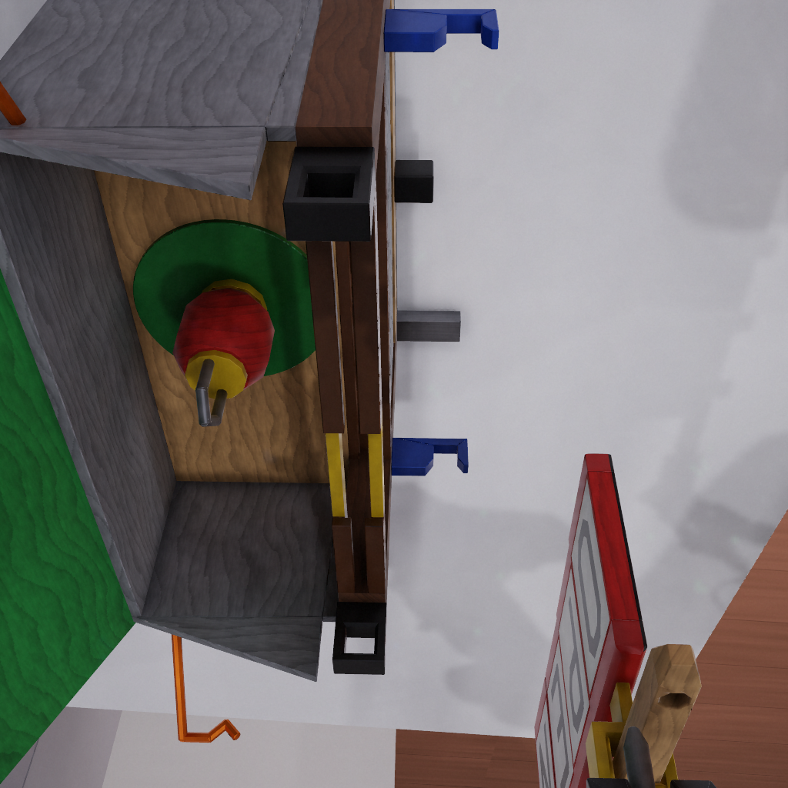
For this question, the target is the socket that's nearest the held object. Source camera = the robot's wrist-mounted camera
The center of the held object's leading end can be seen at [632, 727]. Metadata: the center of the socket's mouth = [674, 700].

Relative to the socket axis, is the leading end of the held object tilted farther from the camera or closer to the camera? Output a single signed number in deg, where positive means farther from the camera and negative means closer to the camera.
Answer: -4
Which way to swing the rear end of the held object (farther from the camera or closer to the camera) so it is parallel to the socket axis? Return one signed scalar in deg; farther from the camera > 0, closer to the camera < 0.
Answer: -4
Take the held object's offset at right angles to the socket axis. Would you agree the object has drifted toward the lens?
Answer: No
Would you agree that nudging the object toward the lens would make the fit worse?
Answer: No
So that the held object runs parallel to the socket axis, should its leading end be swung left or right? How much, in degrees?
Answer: Left, 1°
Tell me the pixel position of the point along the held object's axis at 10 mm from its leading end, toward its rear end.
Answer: [640, 774]
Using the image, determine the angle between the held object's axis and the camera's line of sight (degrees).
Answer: 68°
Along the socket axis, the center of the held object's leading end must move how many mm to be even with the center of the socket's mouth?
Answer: 2 mm
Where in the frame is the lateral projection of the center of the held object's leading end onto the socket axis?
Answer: [675, 708]
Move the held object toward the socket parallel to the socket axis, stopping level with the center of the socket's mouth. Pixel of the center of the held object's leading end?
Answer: [631, 720]
